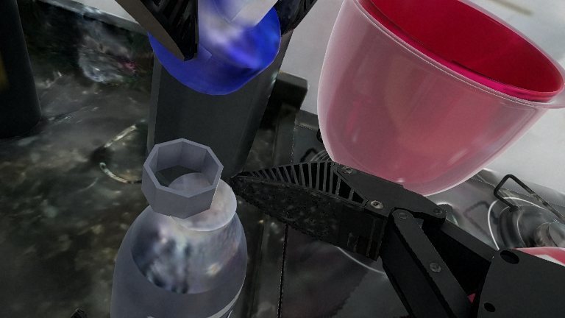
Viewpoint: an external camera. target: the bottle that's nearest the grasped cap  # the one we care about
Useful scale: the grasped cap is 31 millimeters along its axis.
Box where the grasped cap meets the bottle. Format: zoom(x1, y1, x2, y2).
zoom(70, 0, 380, 310)
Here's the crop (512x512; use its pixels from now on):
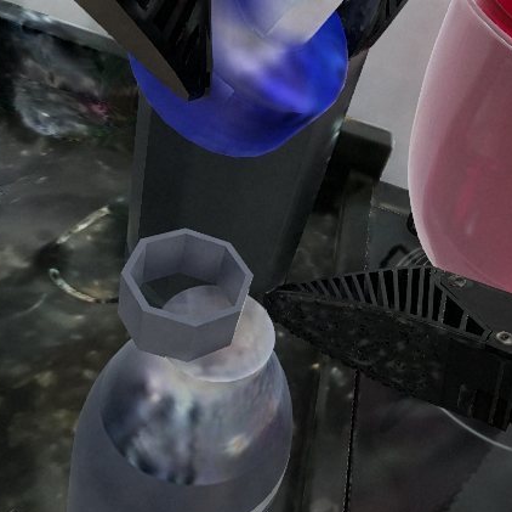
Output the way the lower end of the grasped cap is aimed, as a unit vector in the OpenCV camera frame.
[-0.61, 0.25, 0.75]
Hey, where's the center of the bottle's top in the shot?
[190, 274]
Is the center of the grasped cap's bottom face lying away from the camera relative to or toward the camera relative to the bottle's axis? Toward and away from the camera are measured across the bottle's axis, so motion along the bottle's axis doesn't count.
away
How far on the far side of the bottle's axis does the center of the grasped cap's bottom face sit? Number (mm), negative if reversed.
9.9
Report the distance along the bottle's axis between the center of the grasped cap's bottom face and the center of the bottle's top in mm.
38.0 mm
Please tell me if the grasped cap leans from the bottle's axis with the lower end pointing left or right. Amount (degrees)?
19.8° left
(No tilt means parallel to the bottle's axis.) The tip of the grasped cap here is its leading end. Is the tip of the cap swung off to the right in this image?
No.
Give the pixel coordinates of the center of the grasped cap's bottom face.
[220, 70]
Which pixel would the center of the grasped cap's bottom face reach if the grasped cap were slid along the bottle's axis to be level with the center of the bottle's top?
[189, 236]
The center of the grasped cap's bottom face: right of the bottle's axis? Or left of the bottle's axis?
left
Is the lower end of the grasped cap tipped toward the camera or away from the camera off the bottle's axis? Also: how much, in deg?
22.6° away
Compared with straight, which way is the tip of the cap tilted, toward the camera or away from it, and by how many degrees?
Away from the camera, 22.6°
